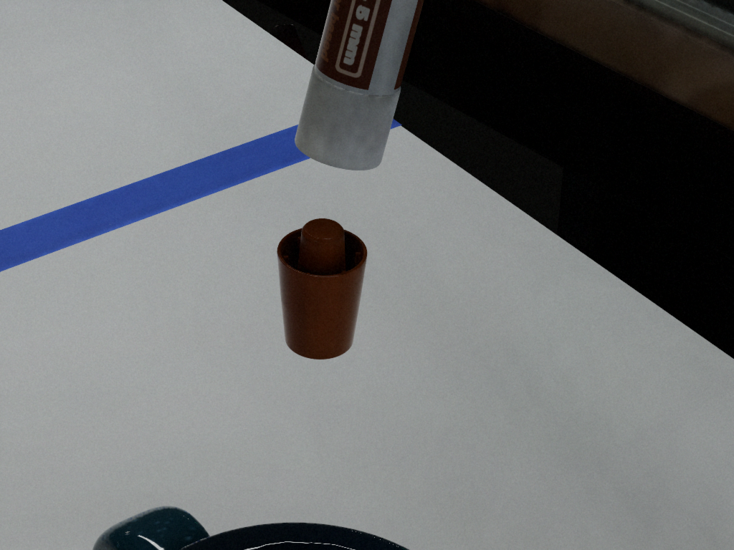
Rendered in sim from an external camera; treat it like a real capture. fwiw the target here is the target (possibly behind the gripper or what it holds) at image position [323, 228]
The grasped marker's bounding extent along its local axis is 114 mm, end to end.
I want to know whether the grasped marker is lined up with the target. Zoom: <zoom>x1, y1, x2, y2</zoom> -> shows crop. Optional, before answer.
<zoom>190, 0, 530, 340</zoom>
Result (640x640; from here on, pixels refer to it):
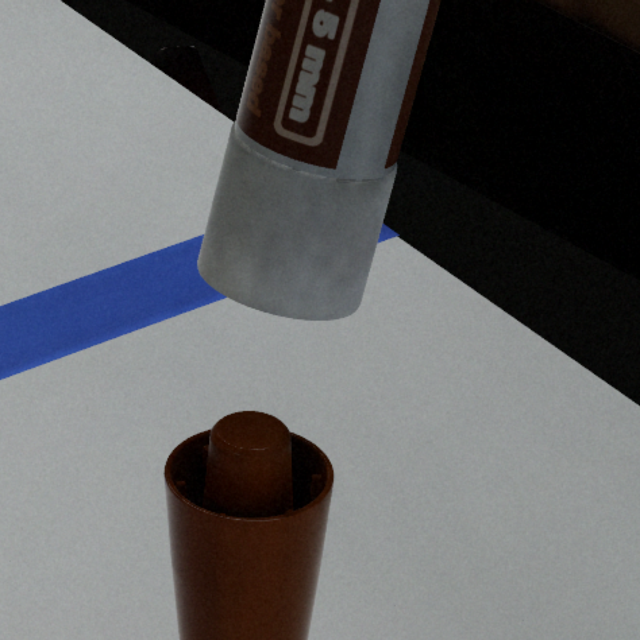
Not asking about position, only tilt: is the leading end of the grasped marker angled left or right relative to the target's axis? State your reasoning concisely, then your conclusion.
Leading end at x=278, y=285
20 mm back along its center line: x=323, y=112
If it were straight, that would be at x=284, y=121
The difference has a component of 39.4 px right
At about 9.66 px/mm, that's 39.4 / 9.66 = 4.1 mm
Its upper end leans asin(4.1 / 20) = 12° that way, so its leading end points left
=> Left
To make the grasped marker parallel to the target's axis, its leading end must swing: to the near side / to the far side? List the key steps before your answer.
If it were straight, the grasped marker would be seen about 58° from end-on
It's seen about 69° from end-on
Its upper end leans 69 - 58 = 11° to the far side, so its leading end points to the near side
=> Far side
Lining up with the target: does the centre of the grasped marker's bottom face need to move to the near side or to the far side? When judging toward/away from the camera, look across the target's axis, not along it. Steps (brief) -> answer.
Leading end at x=278, y=285, target at x=250, y=429
Gap along the axis ≈ 20.0 mm
Pushed straight on, it lands at x=272, y=440
Its miss has a component of 9.6 px to the near side
Scale that way ≈ 5.17 px/mm
Offset = 9.6 / 5.17 = 1.9 mm
=> Far side
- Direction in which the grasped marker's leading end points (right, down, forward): [-0.24, 0.88, 0.41]
